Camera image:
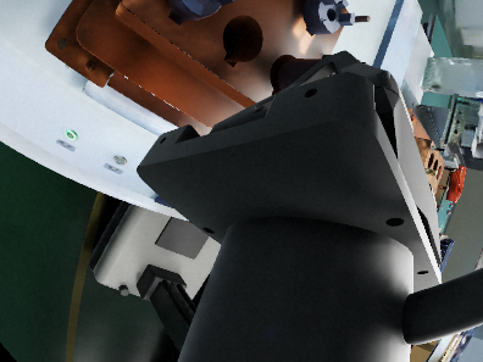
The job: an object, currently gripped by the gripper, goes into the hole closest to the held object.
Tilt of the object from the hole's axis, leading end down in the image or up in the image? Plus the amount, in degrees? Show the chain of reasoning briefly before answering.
Leading end at [295, 79]
10 mm back along its center line: [303, 80]
If it were straight, that would be at [305, 80]
The difference has a component of 0.2 px down in the image
At about 1.52 px/mm, that's 0.2 / 1.52 = 0.1 mm
Its rear end leans asin(0.1 / 10) = 1° that way, so its leading end points up in the image
Answer: Up, 1°
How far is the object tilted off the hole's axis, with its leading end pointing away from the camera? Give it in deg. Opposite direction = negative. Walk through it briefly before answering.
Leading end at [295, 79]
10 mm back along its center line: [303, 80]
If it were straight, that would be at [305, 80]
The difference has a component of 1.7 px towards the camera
At about 1.08 px/mm, that's 1.7 / 1.08 = 1.6 mm
Its rear end leans asin(1.6 / 10) = 9° that way, so its leading end points away from the camera
Answer: +9
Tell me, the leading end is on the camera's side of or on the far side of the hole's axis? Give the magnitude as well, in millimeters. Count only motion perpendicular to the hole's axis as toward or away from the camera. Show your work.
Leading end at [295, 79], hole at [285, 78]
Gap along the axis ≈ 6.7 mm
Pushed straight in, it lands at [288, 78]
Its miss has a component of 3.0 px away from the camera
Scale that way ≈ 1.08 px/mm
Offset = 3.0 / 1.08 = 2.8 mm
Answer: Far side, 2.8 mm
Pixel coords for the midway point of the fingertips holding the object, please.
[346, 77]
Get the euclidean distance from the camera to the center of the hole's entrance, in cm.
19.1 cm
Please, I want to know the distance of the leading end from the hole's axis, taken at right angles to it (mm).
2.8 mm
